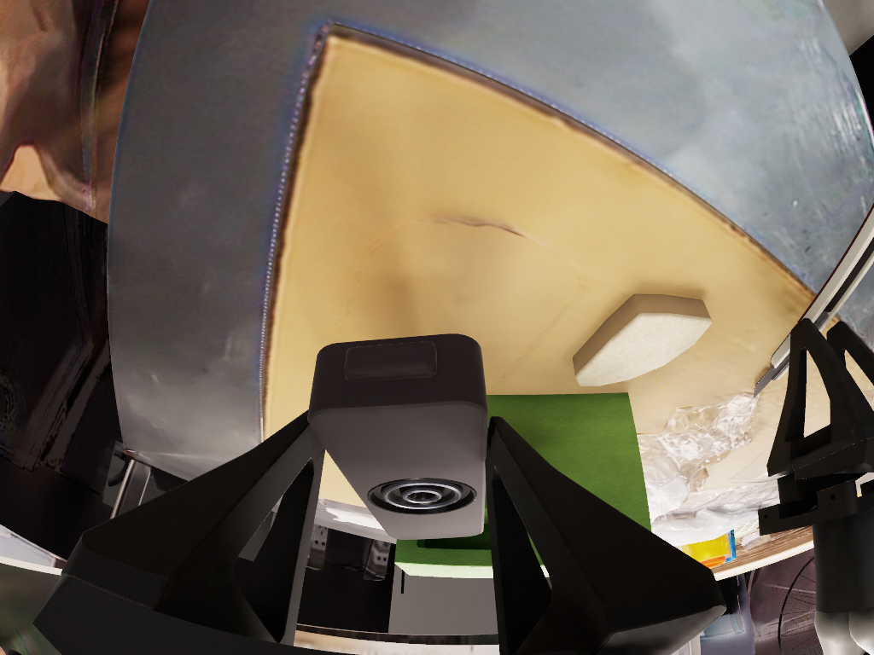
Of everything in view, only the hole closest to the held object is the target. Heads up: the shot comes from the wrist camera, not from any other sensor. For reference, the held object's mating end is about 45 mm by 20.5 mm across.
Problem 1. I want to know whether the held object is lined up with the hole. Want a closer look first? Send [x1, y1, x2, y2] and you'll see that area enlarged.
[350, 300, 610, 560]
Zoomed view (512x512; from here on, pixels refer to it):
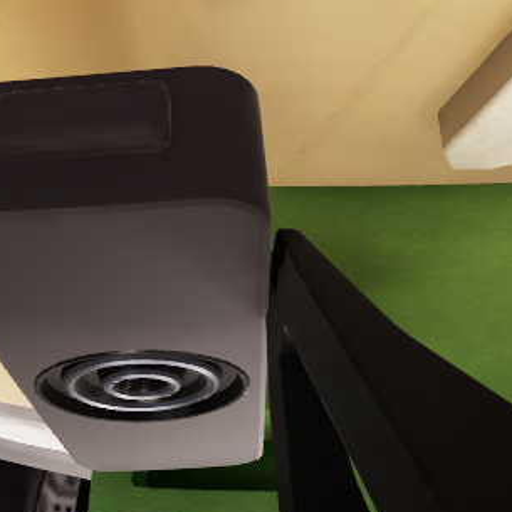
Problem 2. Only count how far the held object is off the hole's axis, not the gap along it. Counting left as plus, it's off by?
13.4 mm
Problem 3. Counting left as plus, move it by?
-13.4 mm
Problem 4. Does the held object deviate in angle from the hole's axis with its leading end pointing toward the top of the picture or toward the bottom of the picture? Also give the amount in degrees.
down, 1°
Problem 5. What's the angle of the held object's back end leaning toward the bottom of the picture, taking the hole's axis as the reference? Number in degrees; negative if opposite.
-1
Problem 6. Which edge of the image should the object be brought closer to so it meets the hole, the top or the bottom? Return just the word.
bottom
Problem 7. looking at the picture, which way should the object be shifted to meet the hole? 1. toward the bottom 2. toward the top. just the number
1
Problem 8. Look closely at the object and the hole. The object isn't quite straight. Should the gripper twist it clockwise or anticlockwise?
clockwise
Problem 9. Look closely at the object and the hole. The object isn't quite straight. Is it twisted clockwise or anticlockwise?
anticlockwise
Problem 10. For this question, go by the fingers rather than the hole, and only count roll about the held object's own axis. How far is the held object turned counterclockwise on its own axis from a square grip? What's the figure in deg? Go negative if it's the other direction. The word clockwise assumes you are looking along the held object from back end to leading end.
3
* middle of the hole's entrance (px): (225, 449)
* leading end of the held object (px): (170, 432)
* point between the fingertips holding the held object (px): (109, 254)
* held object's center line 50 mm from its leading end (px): (148, 366)
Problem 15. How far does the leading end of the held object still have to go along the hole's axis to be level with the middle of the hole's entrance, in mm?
Can't tell exactly from nearly end-on: about 0 to 22 mm. A side view would settle it.
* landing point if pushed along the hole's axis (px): (171, 436)
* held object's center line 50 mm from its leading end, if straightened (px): (151, 371)
